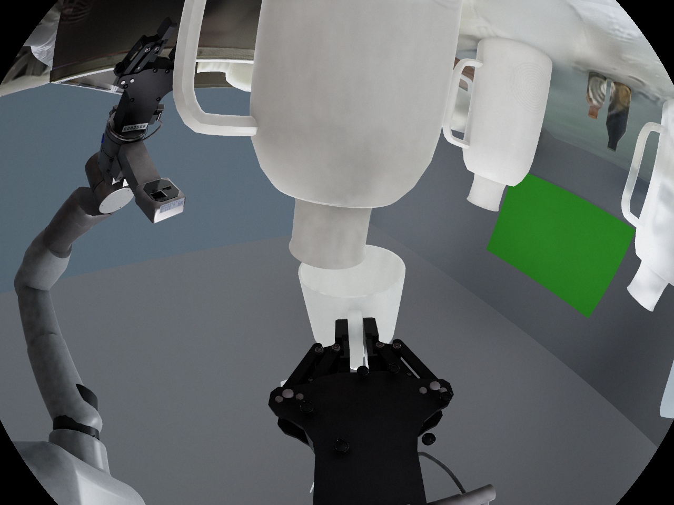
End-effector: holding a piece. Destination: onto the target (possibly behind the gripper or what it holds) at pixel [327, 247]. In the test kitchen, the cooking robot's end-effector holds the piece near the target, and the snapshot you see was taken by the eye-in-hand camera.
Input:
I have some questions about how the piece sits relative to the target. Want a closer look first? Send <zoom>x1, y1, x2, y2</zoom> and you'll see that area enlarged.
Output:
<zoom>260, 200, 470, 410</zoom>
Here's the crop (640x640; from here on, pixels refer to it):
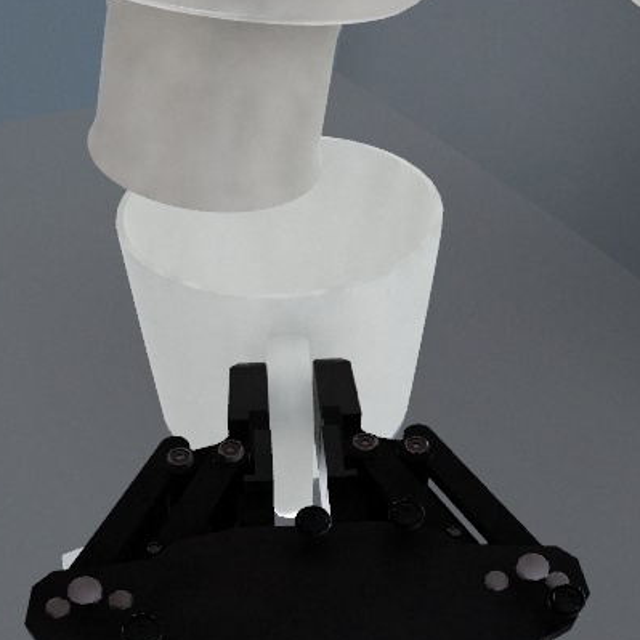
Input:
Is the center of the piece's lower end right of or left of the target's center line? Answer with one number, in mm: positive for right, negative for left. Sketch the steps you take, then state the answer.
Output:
Leading end at [279, 201], target at [205, 145]
Gap along the axis ≈ 16.8 mm
Pushed straight on, it lands at [289, 149]
Its miss has a component of 82.7 px right
Scale that way ≈ 3.78 px/mm
Offset = 82.7 / 3.78 = 21.9 mm
=> 21.9
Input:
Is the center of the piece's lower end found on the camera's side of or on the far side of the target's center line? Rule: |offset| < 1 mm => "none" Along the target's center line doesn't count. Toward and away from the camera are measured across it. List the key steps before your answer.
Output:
Leading end at [279, 201], target at [205, 145]
Gap along the axis ≈ 16.8 mm
Pushed straight on, it lands at [289, 149]
Its miss has a component of 9.6 px away from the camera
Scale that way ≈ 1.8 px/mm
Offset = 9.6 / 1.8 = 5.3 mm
=> far side
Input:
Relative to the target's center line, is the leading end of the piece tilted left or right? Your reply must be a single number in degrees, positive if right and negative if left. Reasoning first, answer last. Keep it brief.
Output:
Leading end at [279, 201]
50 mm back along its center line: [283, 341]
If it were straight, that would be at [253, 334]
The difference has a component of 30.2 px right
At about 3.19 px/mm, that's 30.2 / 3.19 = 9.5 mm
Its tail end leans asin(9.5 / 50) = 11° that way, so its leading end points left
=> -11
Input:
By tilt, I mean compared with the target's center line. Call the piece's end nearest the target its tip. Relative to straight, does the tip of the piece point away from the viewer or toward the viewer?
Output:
away
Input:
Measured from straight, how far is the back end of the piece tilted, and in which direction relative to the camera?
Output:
3°, toward the camera
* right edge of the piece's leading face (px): [441, 199]
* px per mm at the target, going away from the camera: 1.8
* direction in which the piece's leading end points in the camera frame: [-0.06, -0.90, -0.44]
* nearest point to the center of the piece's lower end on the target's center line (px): [199, 199]
